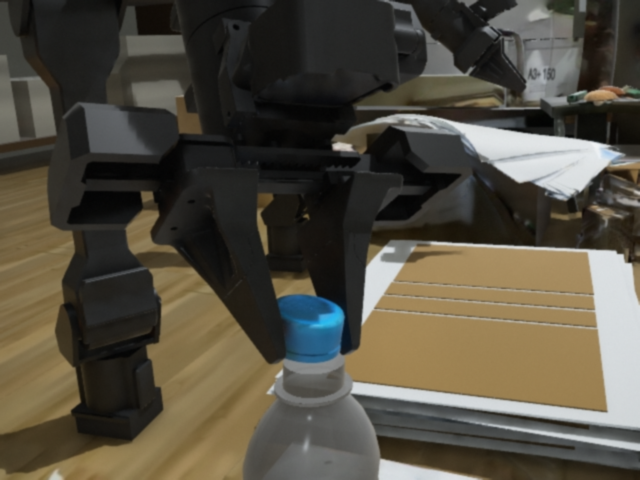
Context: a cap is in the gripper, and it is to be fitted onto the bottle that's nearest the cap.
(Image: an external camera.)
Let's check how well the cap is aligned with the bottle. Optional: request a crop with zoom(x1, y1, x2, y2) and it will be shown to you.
zoom(230, 260, 390, 420)
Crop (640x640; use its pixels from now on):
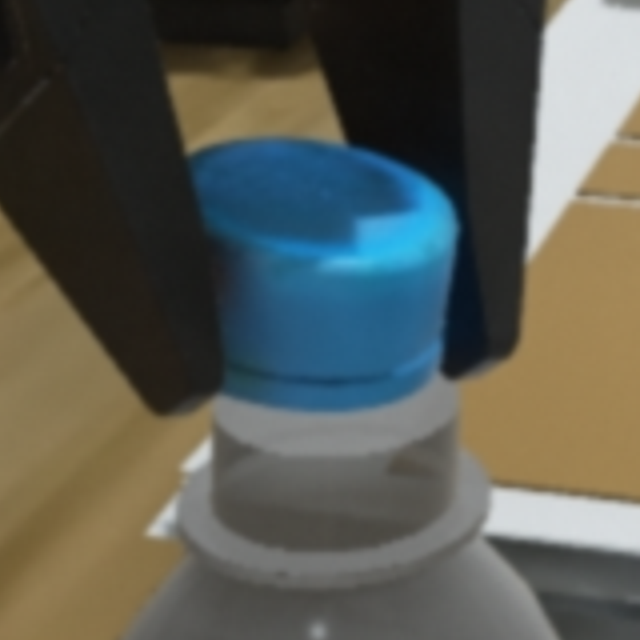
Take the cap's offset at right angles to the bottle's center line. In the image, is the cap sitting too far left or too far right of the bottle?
Left
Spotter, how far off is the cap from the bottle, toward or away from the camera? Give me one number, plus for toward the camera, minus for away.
-1.7 mm
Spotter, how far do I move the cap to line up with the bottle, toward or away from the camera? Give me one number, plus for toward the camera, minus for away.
+1.7 mm
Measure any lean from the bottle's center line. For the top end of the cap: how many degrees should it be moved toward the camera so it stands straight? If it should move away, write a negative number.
-3°
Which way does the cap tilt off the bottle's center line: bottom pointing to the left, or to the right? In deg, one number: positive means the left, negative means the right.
10
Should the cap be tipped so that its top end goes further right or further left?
left
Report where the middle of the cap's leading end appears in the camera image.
(289, 334)
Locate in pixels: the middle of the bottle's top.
(336, 398)
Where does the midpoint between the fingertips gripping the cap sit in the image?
(353, 387)
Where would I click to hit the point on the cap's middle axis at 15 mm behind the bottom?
(308, 205)
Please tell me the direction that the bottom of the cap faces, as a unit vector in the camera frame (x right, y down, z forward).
[-0.14, 0.94, 0.32]
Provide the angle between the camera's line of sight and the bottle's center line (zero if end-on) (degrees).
64°
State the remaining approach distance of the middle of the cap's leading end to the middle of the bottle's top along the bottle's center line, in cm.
0.68 cm
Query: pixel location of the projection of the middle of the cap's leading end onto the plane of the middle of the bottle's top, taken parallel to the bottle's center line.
(292, 394)
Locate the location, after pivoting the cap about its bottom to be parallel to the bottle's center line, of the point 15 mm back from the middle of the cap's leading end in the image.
(282, 201)
